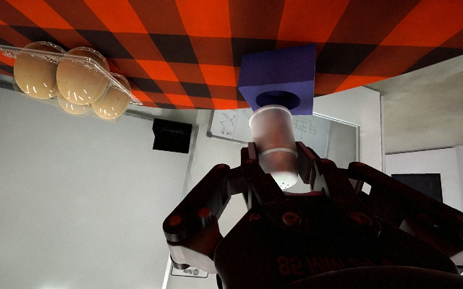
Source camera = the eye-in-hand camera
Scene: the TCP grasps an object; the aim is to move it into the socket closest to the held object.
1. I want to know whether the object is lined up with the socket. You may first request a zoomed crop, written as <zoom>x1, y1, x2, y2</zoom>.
<zoom>220, 50, 370, 200</zoom>
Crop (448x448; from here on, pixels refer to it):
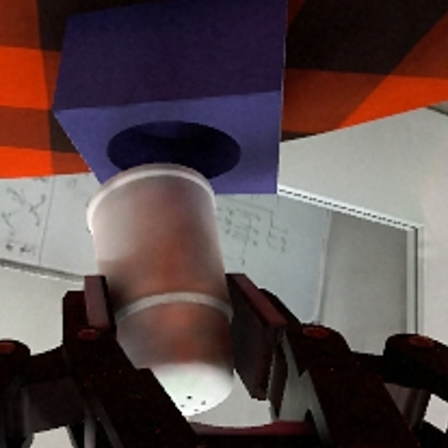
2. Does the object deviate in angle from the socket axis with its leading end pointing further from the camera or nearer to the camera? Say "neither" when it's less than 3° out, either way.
further
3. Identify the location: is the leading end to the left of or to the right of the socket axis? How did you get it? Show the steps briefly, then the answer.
Leading end at [149, 208], socket at [171, 155]
Gap along the axis ≈ 19.4 mm
Pushed straight in, it lands at [155, 157]
Its miss has a component of 16.0 px to the left
Scale that way ≈ 2.9 px/mm
Offset = 16.0 / 2.9 = 5.5 mm
Final answer: left
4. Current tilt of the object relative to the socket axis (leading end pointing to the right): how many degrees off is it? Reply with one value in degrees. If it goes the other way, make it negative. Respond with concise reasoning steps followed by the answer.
Leading end at [149, 208]
50 mm back along its center line: [170, 332]
If it were straight, that would be at [132, 350]
The difference has a component of 34.6 px to the right
At about 3.3 px/mm, that's 34.6 / 3.3 = 10.5 mm
Its rear end leans asin(10.5 / 50) = 12° that way, so its leading end points to the left
Final answer: -12
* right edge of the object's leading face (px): [213, 203]
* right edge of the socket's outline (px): [240, 159]
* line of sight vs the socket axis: 63°
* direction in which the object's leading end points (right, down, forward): [0.00, -0.82, 0.58]
